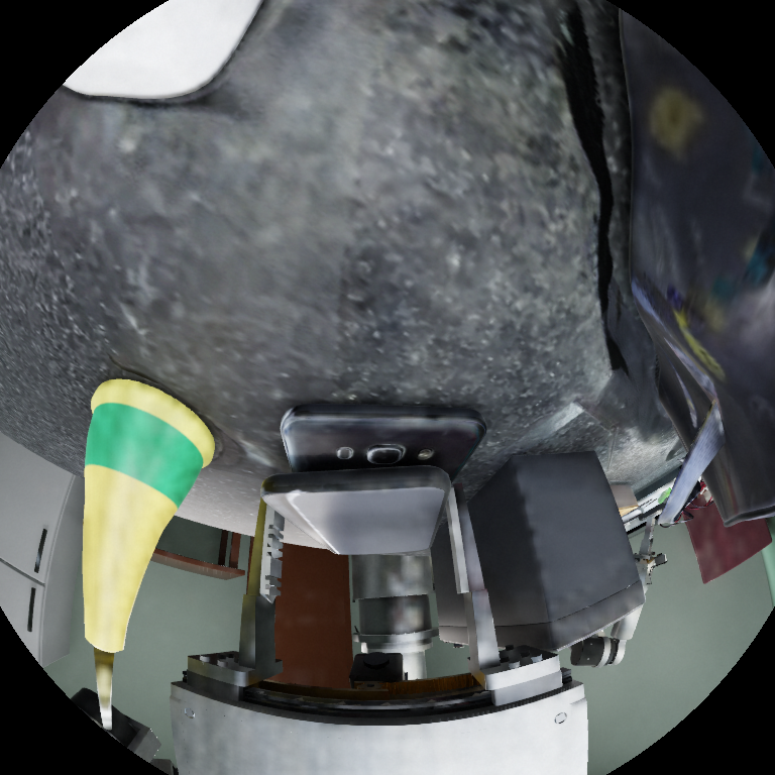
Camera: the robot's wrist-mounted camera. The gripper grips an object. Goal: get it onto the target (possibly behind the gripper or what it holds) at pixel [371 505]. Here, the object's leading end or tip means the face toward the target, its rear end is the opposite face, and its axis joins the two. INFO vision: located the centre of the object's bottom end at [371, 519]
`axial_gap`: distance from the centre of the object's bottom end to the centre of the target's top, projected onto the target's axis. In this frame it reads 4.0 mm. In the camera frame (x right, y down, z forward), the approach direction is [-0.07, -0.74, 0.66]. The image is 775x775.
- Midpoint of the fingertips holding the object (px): [359, 499]
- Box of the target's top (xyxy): [281, 423, 491, 537]
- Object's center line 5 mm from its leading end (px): [371, 528]
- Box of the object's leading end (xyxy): [255, 458, 448, 544]
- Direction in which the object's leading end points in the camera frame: [-0.05, -0.77, 0.64]
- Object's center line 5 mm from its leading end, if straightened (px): [371, 528]
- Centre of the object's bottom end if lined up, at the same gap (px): [372, 512]
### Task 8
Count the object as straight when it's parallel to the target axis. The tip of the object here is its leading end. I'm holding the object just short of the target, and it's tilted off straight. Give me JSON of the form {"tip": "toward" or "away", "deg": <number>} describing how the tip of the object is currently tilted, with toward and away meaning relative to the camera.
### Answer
{"tip": "toward", "deg": 1.8}
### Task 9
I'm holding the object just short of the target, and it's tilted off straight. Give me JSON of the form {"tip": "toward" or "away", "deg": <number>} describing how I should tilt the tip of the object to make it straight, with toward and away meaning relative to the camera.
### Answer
{"tip": "away", "deg": 1.8}
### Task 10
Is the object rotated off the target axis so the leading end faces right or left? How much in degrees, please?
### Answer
Right, 0.8°
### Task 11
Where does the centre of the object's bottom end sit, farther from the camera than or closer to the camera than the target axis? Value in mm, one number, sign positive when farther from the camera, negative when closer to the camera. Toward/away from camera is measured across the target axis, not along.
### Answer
13
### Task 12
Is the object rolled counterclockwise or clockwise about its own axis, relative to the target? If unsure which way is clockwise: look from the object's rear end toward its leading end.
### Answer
Counterclockwise
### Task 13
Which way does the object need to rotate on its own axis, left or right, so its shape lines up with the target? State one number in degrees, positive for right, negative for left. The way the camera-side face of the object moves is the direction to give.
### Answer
11.7
